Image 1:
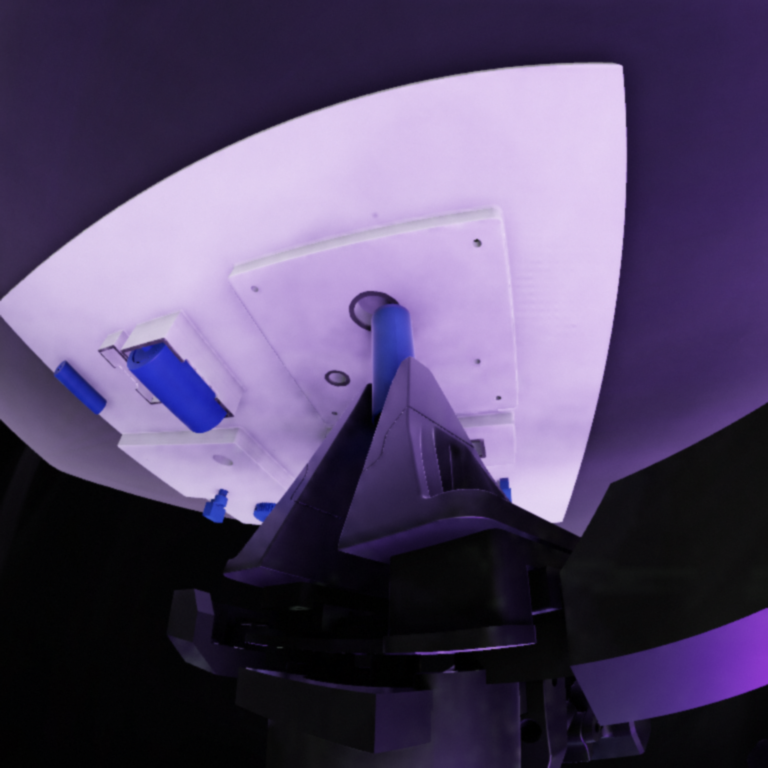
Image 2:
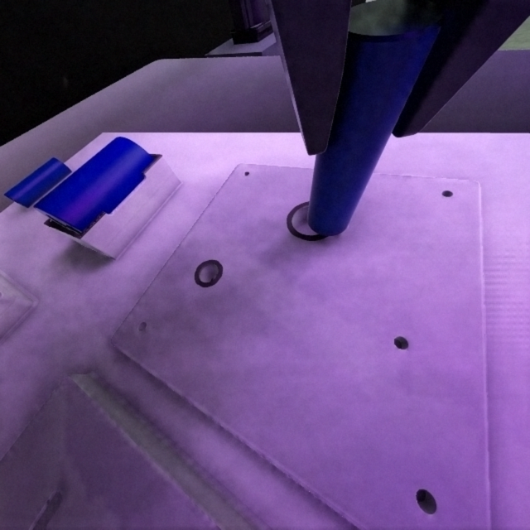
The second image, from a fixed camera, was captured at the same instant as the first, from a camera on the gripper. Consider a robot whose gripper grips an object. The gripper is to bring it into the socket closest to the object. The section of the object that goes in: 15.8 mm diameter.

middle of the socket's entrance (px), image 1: (375, 312)
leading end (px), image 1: (391, 318)
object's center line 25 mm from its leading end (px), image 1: (394, 364)
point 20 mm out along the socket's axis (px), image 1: (368, 347)
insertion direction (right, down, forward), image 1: [0.10, -0.78, 0.62]
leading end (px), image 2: (327, 219)
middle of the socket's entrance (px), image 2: (312, 219)
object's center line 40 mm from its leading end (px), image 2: (366, 91)
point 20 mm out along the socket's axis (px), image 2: (312, 177)
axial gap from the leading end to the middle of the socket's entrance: 3.3 mm
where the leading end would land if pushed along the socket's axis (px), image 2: (326, 225)
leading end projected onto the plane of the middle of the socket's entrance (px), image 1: (392, 312)
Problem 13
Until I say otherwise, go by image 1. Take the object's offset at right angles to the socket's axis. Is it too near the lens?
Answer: Yes
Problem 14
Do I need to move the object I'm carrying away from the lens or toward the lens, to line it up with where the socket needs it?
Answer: I need to move it away from the lens.
